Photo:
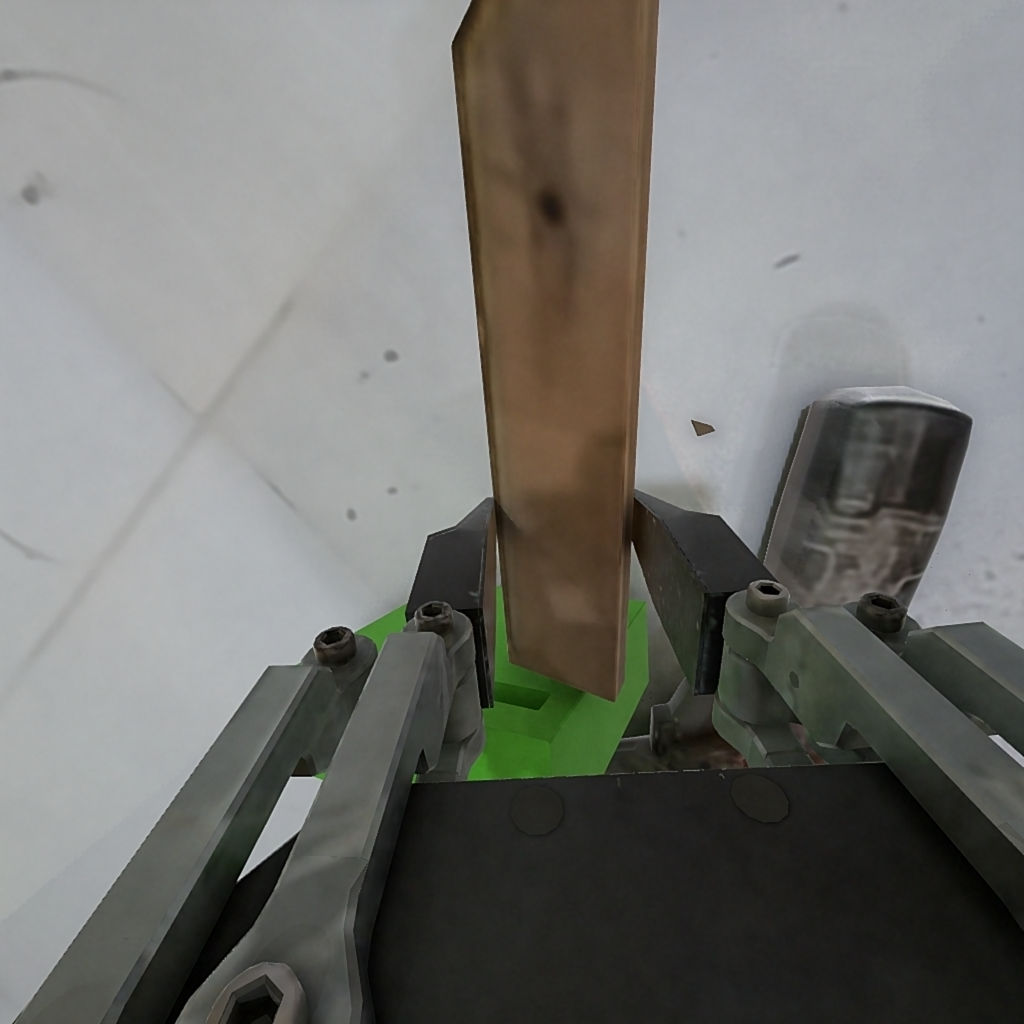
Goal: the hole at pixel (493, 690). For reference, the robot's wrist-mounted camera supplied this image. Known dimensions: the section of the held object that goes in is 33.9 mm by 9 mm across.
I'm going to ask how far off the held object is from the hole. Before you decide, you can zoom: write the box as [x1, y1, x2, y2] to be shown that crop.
[240, 260, 790, 810]
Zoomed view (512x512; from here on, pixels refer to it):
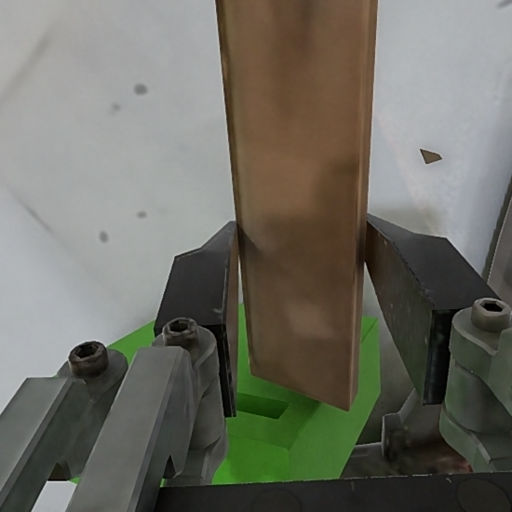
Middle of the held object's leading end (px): (302, 385)
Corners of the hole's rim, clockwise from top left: (183, 398), (200, 384), (291, 402), (277, 419)
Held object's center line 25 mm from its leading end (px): (301, 323)
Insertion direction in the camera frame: [0.08, 0.98, 0.19]
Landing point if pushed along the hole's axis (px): (303, 399)

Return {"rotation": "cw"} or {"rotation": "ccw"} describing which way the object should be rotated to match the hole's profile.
{"rotation": "ccw"}

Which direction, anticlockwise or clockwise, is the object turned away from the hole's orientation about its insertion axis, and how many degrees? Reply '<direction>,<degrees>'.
clockwise,2

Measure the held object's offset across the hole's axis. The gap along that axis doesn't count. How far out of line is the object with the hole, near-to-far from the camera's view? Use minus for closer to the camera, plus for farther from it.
-2.2 mm

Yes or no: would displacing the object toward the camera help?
No

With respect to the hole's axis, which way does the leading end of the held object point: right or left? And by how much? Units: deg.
0°

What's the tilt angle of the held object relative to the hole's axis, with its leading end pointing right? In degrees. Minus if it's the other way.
0

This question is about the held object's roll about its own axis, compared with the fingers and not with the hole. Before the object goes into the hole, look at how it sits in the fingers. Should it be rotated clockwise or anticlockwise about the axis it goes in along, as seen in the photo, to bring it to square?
It should be rotated anticlockwise.

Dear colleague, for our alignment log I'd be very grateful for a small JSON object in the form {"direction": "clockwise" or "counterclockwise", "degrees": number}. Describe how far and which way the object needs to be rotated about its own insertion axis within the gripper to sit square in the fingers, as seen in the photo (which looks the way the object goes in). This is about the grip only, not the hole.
{"direction": "counterclockwise", "degrees": 29}

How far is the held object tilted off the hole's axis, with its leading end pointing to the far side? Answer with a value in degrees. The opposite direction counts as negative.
17

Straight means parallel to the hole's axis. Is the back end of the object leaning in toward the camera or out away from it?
toward
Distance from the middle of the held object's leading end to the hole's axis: 2.20 cm
